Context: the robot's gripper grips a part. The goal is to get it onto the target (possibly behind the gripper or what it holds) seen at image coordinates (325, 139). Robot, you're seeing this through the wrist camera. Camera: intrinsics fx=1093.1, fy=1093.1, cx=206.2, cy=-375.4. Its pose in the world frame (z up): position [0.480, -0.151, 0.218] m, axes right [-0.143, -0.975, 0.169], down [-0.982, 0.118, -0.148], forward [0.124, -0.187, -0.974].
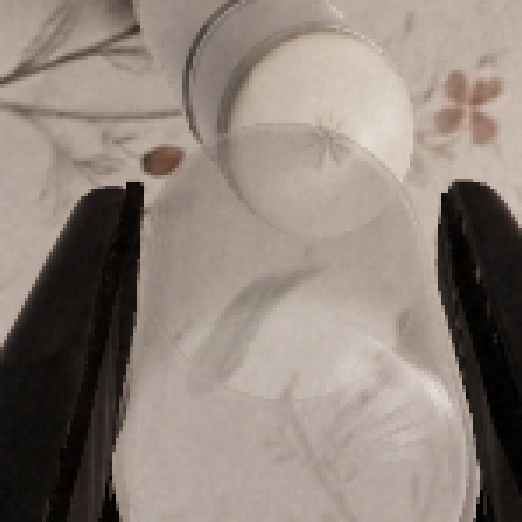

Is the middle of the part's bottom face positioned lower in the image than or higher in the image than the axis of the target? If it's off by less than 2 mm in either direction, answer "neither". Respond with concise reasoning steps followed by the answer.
Leading end at (283, 263), target at (325, 139)
Gap along the axis ≈ 21.4 mm
Pushed straight on, it lands at (237, 181)
Its miss has a component of 37.3 px down in the image
Scale that way ≈ 9.59 px/mm
Offset = 37.3 / 9.59 = 3.9 mm
=> Lower
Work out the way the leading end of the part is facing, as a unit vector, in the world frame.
[0.12, -0.22, -0.97]
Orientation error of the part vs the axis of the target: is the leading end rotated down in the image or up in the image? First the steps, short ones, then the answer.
Leading end at (283, 263)
20 mm back along its center line: (292, 425)
If it were straight, that would be at (349, 379)
The difference has a component of 45.1 px down in the image
At about 15.09 px/mm, that's 45.1 / 15.09 = 3.0 mm
Its back end leans asin(3.0 / 20) = 9° that way, so its leading end points up in the image
=> Up
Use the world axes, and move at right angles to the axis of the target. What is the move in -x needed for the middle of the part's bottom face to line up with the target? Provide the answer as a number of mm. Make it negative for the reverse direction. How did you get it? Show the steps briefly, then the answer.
Move right ≈ 10.1 mm, along [-0.14, -0.99, 0.00]
Move down in the image ≈ -3.9 mm, along [-0.99, 0.14, 0.00]
x: 10.1 × -0.14 + -3.9 × -0.99 = 2.4 mm
=> -2.4
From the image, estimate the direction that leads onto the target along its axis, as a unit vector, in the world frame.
[0.00, 0.00, -1.00]
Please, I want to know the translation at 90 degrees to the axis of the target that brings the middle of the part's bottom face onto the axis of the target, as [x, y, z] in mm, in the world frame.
[2.4, -10.6, 0.0]
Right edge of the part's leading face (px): (428, 270)
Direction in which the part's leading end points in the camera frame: [0.04, 0.00, 1.00]
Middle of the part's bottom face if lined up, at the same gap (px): (389, 210)
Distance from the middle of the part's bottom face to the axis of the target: 10.8 mm
